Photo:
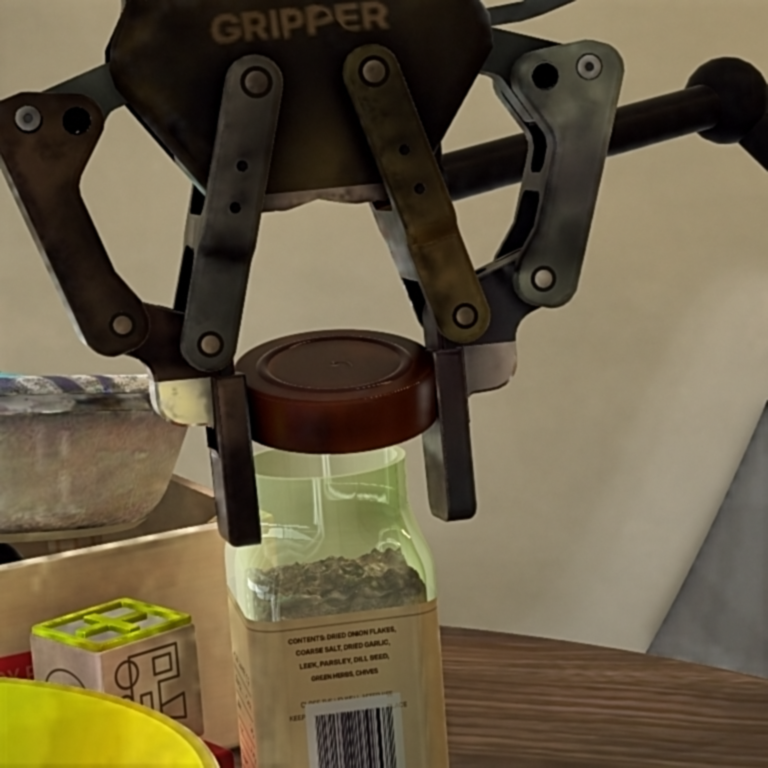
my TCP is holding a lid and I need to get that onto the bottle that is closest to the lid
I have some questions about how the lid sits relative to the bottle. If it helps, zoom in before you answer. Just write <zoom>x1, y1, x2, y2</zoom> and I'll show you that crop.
<zoom>120, 230, 550, 660</zoom>
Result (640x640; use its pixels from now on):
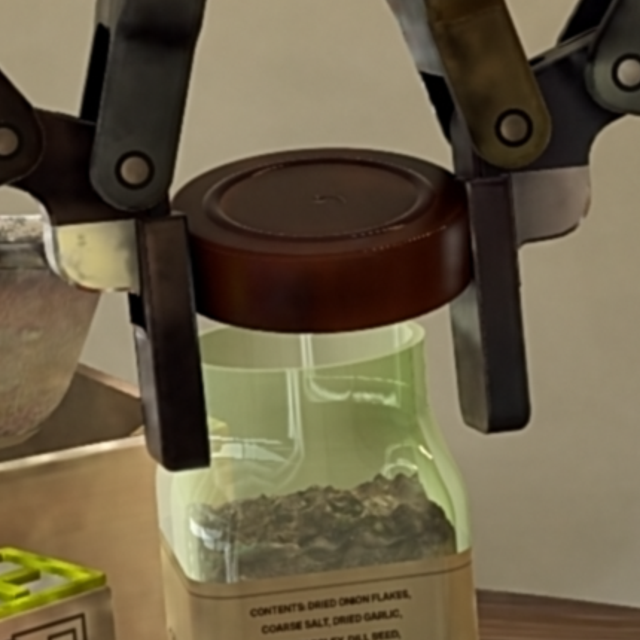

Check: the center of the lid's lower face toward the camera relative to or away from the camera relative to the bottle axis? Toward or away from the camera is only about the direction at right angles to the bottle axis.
toward

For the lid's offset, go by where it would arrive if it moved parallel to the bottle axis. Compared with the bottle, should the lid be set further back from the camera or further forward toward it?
Further back

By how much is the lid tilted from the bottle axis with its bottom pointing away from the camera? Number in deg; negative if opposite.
10

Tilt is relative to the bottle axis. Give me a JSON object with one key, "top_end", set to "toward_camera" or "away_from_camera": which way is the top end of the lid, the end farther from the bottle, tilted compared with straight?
{"top_end": "toward_camera"}

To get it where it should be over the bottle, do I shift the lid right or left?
left

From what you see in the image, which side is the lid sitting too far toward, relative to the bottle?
The right
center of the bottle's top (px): (297, 341)
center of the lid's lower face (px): (322, 275)
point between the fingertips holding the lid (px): (339, 454)
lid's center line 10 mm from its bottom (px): (319, 212)
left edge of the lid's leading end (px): (170, 284)
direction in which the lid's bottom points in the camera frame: [0.04, 0.93, 0.37]
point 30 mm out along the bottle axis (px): (282, 145)

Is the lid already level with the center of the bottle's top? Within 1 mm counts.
no
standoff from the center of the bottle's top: 11.3 mm
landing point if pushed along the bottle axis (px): (328, 349)
